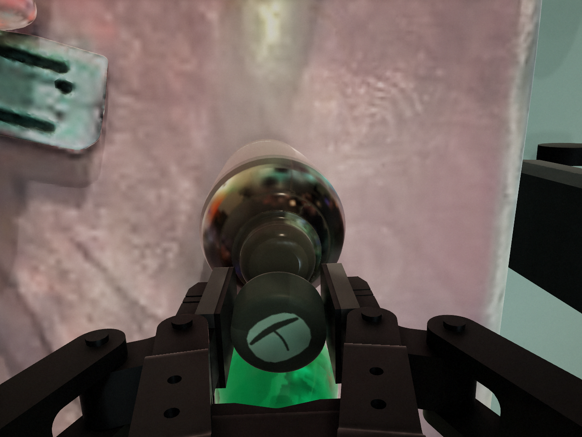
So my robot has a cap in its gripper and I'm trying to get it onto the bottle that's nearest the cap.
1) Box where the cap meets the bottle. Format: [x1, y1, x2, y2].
[190, 240, 370, 420]
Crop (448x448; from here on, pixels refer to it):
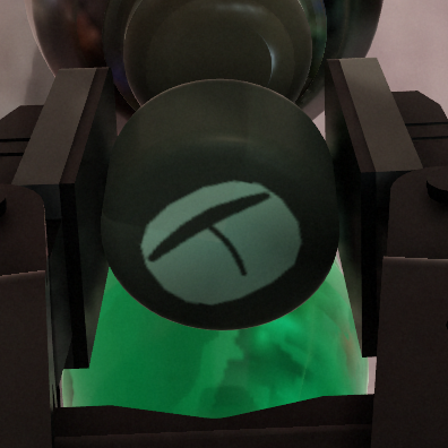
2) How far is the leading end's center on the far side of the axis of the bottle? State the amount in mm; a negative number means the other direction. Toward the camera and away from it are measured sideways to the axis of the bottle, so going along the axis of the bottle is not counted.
12.1
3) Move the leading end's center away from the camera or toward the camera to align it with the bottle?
toward
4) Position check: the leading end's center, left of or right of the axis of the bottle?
left
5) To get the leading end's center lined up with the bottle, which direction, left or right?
right
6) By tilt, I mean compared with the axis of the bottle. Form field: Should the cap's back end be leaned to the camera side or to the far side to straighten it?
The back end should be leaned 8.1° to the camera side.
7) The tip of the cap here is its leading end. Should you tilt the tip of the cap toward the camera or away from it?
away
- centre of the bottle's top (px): (221, 68)
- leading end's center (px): (221, 170)
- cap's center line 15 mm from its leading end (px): (222, 242)
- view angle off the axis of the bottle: 21.0°
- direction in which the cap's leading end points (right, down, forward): [-0.03, -0.39, 0.92]
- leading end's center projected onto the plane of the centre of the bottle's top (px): (219, 154)
